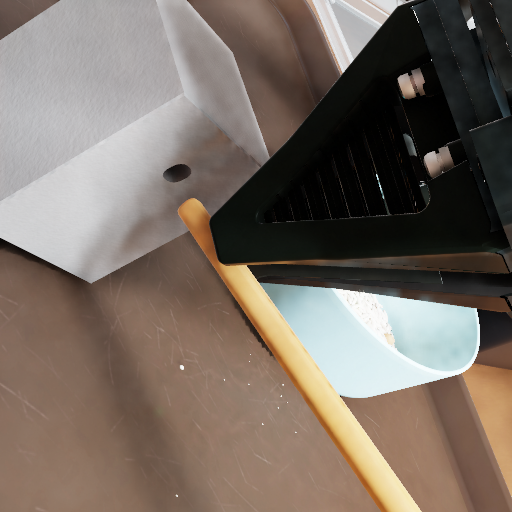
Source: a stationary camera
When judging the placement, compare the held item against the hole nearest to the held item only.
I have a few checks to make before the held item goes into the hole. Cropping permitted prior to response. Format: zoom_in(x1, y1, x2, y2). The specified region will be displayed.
zoom_in(140, 140, 270, 270)
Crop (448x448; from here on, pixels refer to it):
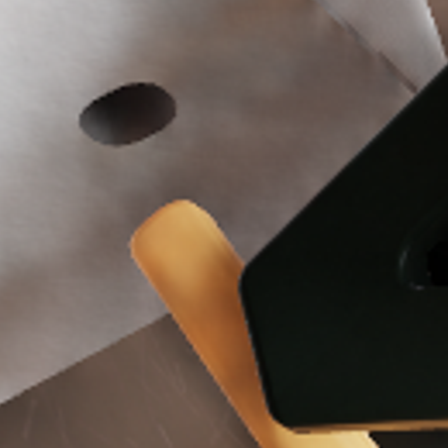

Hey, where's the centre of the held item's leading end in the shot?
x=164, y=226

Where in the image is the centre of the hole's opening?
x=128, y=115

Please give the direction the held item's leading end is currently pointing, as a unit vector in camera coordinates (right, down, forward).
[-0.52, -0.72, 0.46]

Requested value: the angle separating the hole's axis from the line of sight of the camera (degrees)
54.4 degrees

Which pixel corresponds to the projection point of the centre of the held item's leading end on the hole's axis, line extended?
x=160, y=228

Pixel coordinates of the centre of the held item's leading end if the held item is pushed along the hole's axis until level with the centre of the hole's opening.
x=132, y=113

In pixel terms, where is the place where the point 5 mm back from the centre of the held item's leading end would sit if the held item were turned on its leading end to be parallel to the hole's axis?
x=178, y=275

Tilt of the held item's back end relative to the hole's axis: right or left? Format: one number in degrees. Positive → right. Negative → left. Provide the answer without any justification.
16.0

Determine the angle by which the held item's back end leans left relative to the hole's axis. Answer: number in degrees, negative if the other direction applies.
-16.0
